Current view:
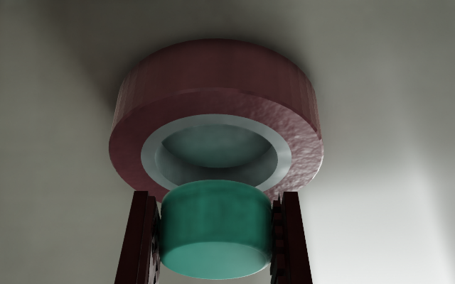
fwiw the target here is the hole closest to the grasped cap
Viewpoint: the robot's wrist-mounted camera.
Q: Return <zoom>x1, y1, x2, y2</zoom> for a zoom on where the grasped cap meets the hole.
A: <zoom>70, 54, 300, 284</zoom>
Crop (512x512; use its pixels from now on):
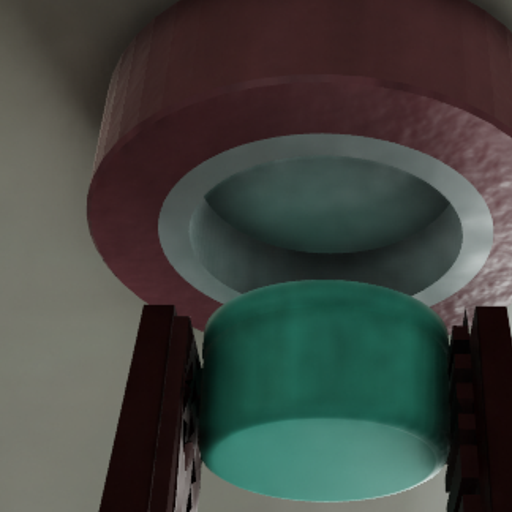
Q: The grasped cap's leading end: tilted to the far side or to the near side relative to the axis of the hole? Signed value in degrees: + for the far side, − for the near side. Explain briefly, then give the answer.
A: Leading end at (326, 341)
10 mm back along its center line: (325, 410)
If it were straight, that would be at (324, 409)
The difference has a component of 1.2 px to the far side
At about 3.37 px/mm, that's 1.2 / 3.37 = 0.4 mm
Its back end leans asin(0.4 / 10) = 2° that way, so its leading end points to the near side
Final answer: -2
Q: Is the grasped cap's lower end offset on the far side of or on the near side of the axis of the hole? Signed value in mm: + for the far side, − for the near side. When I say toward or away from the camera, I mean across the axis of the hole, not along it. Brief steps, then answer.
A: Leading end at (326, 341), hole at (326, 241)
Gap along the axis ≈ 8.8 mm
Pushed straight in, it lands at (327, 286)
Its miss has a component of 44.7 px to the far side
Scale that way ≈ 4.01 px/mm
Offset = 44.7 / 4.01 = 11.1 mm
Final answer: 11.1
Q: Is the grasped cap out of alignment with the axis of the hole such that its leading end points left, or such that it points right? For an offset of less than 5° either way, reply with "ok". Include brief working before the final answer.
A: Leading end at (326, 341)
10 mm back along its center line: (325, 410)
If it were straight, that would be at (324, 409)
The difference has a component of 0.3 px right
At about 7.65 px/mm, that's 0.3 / 7.65 = 0.0 mm
Its back end leans asin(0.0 / 10) = 0° that way
Final answer: ok
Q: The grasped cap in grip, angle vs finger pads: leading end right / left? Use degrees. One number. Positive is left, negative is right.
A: 0
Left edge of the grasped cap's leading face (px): (204, 339)
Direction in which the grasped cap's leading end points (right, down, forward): [0.00, -0.82, 0.57]
